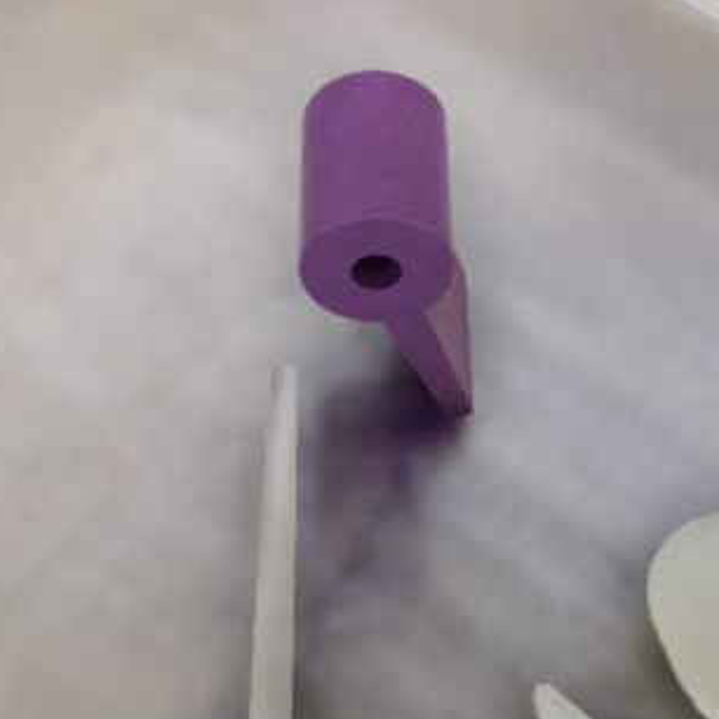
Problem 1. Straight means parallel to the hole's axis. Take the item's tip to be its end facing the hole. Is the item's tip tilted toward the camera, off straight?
Yes.
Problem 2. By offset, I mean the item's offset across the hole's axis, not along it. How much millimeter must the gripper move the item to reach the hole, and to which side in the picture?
12 mm to the right
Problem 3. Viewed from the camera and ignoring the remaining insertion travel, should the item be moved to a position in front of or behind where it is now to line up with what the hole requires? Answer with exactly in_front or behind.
in_front
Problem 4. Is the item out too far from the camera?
Yes
